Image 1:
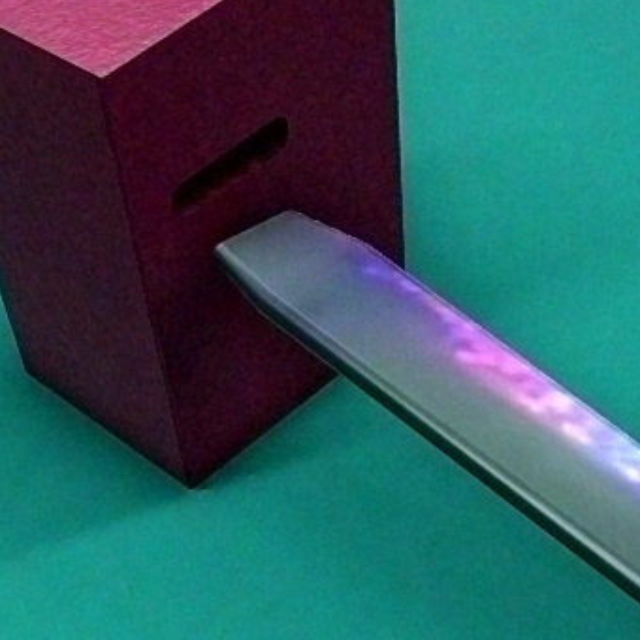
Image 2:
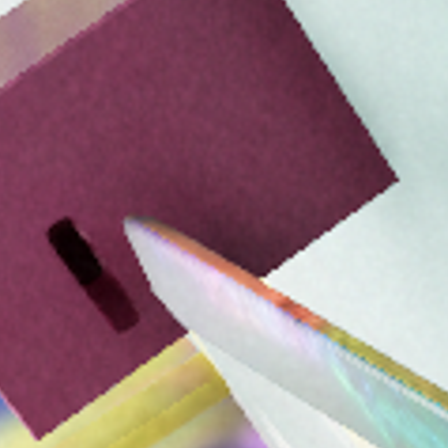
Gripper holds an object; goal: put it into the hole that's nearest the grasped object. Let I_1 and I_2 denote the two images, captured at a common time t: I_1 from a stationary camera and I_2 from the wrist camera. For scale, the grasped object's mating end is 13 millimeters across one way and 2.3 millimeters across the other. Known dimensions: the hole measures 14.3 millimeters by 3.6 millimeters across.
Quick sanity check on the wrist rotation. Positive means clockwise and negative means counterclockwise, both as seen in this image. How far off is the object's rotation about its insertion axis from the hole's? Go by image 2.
9°
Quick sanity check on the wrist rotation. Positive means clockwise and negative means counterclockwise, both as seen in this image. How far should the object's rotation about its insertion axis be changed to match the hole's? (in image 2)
-9°
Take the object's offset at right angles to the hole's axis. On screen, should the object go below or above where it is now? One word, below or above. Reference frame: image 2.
below
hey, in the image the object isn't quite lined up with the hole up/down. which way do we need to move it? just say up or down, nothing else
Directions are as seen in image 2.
down
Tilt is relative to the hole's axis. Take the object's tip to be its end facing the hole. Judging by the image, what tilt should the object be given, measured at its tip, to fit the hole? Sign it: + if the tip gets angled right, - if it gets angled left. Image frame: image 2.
7°
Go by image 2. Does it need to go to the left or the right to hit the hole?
left
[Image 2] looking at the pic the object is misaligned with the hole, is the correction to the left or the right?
to the left
